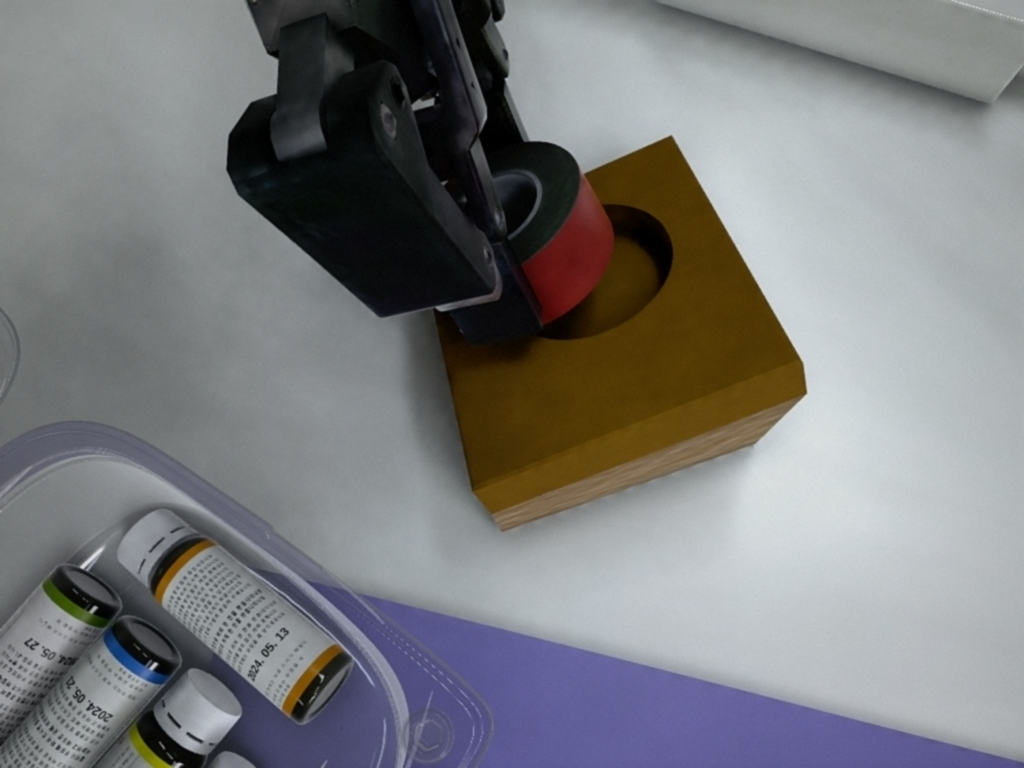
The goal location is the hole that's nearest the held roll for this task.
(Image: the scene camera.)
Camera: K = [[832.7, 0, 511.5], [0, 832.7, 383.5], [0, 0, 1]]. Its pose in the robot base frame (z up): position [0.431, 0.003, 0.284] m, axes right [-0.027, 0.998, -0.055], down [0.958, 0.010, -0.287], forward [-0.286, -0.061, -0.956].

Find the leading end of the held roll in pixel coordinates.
(533, 263)
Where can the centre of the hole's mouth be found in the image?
(584, 268)
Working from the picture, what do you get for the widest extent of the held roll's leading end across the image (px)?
173 px
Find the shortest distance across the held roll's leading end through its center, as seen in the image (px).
112 px
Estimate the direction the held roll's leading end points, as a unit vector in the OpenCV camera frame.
[0.45, 0.51, 0.73]
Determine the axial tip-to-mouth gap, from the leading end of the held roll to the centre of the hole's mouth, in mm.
5.6 mm
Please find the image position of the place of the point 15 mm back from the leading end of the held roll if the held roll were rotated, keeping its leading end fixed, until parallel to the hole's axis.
(516, 230)
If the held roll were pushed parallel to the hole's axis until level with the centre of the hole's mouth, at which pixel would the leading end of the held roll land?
(539, 275)
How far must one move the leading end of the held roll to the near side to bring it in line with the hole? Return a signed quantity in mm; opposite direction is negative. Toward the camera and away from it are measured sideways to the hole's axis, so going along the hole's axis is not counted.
+5.3
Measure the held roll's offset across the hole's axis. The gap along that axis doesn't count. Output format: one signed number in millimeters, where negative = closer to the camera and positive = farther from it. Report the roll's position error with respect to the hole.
5.3
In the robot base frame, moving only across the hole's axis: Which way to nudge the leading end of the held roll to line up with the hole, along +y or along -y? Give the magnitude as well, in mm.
+y, 13.6 mm
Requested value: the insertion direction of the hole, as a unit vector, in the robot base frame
[0.29, 0.30, -0.91]
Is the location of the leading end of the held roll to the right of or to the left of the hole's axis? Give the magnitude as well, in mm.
left, 13.3 mm
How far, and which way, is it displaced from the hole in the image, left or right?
13.3 mm left
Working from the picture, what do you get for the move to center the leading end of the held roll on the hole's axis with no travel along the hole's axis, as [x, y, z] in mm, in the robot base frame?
[-0.5, 13.6, 4.3]
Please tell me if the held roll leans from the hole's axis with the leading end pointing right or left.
right
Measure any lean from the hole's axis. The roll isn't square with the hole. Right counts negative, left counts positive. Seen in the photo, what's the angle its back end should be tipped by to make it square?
-6°
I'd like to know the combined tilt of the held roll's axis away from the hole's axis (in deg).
7°
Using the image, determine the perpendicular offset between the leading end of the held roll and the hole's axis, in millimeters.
14.3 mm
